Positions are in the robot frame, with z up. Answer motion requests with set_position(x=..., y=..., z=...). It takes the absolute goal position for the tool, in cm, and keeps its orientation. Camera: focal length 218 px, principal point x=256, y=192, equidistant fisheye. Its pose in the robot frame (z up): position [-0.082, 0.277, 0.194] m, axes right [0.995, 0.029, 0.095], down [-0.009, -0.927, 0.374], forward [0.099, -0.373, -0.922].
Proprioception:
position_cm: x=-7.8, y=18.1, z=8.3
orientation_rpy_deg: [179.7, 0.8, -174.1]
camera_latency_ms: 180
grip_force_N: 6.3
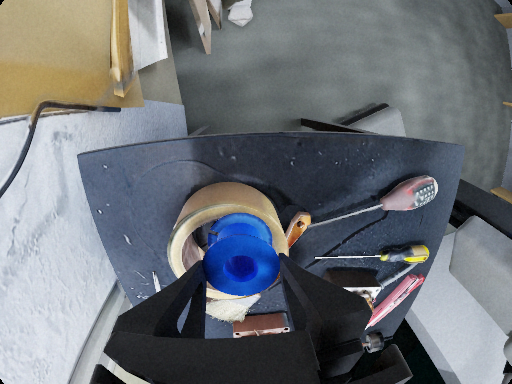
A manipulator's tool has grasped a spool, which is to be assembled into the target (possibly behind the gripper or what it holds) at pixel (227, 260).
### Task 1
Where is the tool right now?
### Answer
x=-7.8, y=18.1, z=8.3

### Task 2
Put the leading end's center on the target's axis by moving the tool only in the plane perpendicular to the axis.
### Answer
set_position(x=-8.9, y=15.9, z=8.3)
